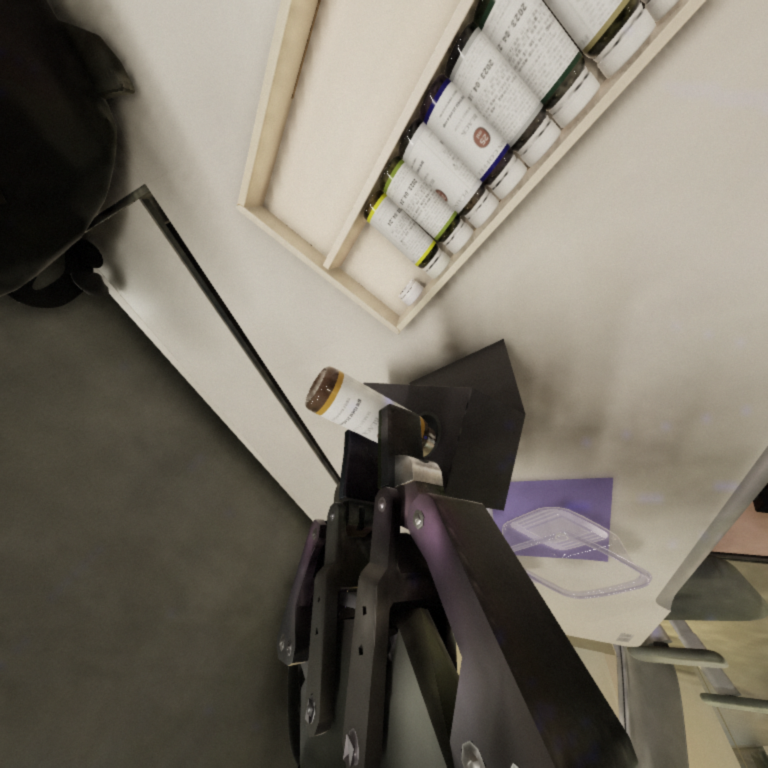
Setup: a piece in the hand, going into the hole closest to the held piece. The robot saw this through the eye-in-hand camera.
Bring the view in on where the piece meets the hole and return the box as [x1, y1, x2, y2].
[280, 330, 530, 580]
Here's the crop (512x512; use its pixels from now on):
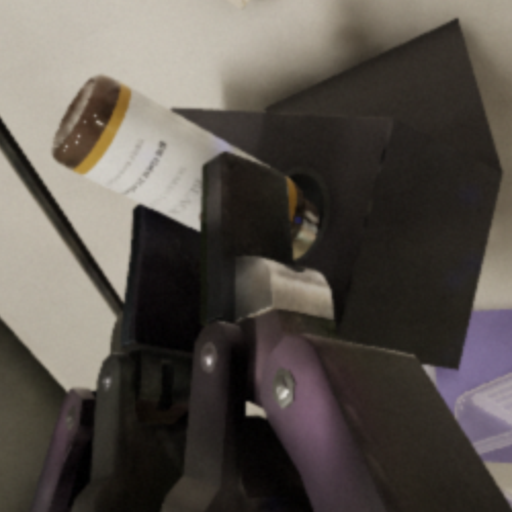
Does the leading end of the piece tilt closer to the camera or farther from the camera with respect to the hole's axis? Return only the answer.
Closer
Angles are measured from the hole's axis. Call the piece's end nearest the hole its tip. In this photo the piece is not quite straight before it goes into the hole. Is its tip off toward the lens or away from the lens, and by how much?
Toward the lens, 5°
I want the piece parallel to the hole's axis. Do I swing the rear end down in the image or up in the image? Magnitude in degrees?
9° down
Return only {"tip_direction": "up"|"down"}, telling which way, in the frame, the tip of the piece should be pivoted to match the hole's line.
{"tip_direction": "up"}
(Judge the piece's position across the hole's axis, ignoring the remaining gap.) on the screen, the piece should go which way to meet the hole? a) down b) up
b
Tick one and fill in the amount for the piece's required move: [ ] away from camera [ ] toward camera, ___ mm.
Away from camera, 16.8 mm
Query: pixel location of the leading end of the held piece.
(296, 230)
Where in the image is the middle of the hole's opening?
(293, 213)
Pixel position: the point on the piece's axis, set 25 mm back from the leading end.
(228, 194)
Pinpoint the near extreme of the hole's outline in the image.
(321, 222)
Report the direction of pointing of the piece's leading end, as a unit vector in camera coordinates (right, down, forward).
[0.79, 0.47, 0.39]
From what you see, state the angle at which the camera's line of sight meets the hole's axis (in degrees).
49
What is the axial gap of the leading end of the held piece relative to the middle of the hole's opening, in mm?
11.9
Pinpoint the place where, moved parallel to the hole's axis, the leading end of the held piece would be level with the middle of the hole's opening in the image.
(325, 238)
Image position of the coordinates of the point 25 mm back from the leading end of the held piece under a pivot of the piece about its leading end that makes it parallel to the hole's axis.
(227, 209)
